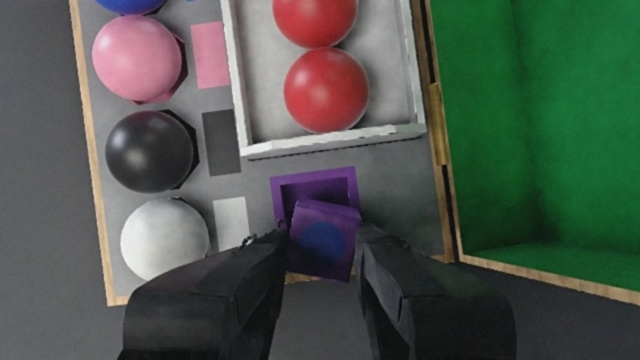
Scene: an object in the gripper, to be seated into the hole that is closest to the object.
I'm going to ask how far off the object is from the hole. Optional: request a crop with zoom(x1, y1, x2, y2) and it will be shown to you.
zoom(240, 160, 410, 330)
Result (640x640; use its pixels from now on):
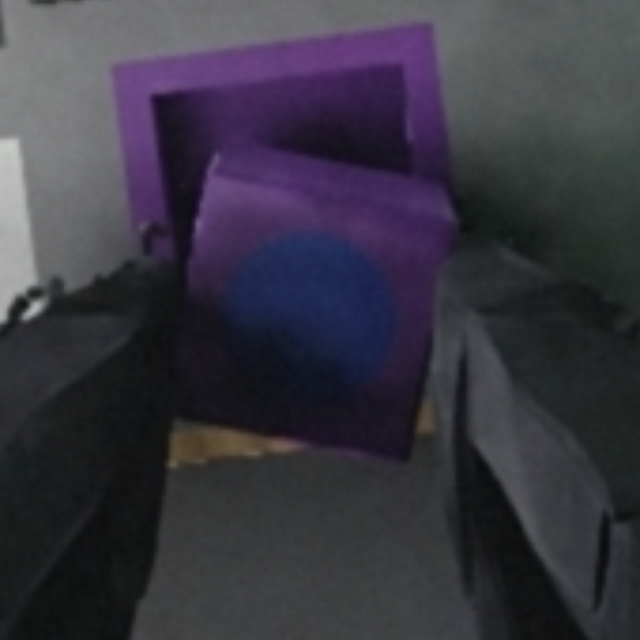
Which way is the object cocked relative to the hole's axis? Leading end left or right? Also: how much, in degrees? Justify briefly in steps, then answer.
Leading end at (311, 270)
20 mm back along its center line: (309, 314)
If it were straight, that would be at (310, 292)
The difference has a component of 0.9 px left
At about 11.55 px/mm, that's 0.9 / 11.55 = 0.1 mm
Its rear end leans asin(0.1 / 20) = 0° that way
Answer: 0°
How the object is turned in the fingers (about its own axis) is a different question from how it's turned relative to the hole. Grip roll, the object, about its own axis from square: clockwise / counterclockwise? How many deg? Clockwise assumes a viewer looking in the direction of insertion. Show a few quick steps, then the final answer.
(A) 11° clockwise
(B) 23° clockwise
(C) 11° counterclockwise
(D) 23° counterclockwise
Across its leading end, its midline runs from (200, 247) to (422, 292)
Square in the fingers, that would run from (198, 269) to (424, 271)
So it's rolled about 11° clockwise
Answer: A
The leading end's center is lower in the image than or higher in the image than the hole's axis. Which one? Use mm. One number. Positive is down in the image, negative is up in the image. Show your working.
Leading end at (311, 270), hole at (291, 204)
Gap along the axis ≈ 2.0 mm
Pushed straight in, it lands at (311, 268)
Its miss has a component of 63.6 px down in the image
Scale that way ≈ 10.16 px/mm
Offset = 63.6 / 10.16 = 6.3 mm
Answer: 6.3
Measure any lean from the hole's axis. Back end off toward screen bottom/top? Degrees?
Toward screen bottom, 5°
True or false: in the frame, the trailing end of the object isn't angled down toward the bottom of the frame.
False
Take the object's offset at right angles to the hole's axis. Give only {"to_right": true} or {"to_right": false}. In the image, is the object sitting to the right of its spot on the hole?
{"to_right": true}
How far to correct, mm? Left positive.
2.0 mm
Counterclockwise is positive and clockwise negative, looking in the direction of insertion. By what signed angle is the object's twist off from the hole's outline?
-18°
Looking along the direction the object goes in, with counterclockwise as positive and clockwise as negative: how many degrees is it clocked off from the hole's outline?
-18°
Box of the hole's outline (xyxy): [149, 64, 434, 345]
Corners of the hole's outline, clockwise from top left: (149, 93), (405, 64), (434, 316), (178, 345)
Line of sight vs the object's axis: 11°
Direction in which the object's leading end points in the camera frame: [0.02, -0.09, 1.00]
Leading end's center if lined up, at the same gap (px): (291, 205)
